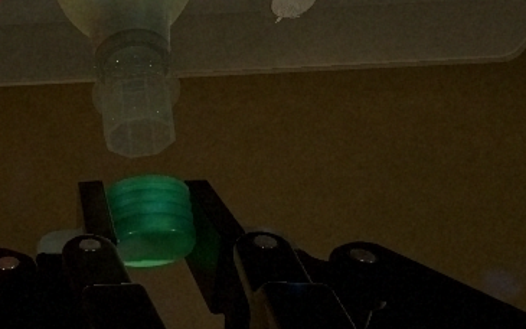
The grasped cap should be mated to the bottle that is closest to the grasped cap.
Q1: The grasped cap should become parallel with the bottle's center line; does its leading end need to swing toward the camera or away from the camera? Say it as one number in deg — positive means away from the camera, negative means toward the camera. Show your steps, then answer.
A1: Leading end at (143,196)
10 mm back along its center line: (147,228)
If it were straight, that would be at (146,227)
The difference has a component of 0.6 px away from the camera
At about 1.62 px/mm, that's 0.6 / 1.62 = 0.4 mm
Its rear end leans asin(0.4 / 10) = 2° that way, so its leading end points toward the camera
=> 2
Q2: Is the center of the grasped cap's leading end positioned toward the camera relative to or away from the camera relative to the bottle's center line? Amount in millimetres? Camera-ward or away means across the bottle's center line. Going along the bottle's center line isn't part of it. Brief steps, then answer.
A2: Leading end at (143,196), bottle at (140,137)
Gap along the axis ≈ 13.0 mm
Pushed straight on, it lands at (140,158)
Its miss has a component of 21.0 px away from the camera
Scale that way ≈ 1.97 px/mm
Offset = 21.0 / 1.97 = 10.7 mm
=> away, 10.7 mm
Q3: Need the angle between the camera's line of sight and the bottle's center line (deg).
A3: 55°
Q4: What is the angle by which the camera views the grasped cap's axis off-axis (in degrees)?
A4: 62°
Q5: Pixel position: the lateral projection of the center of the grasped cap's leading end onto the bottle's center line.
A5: (143,176)
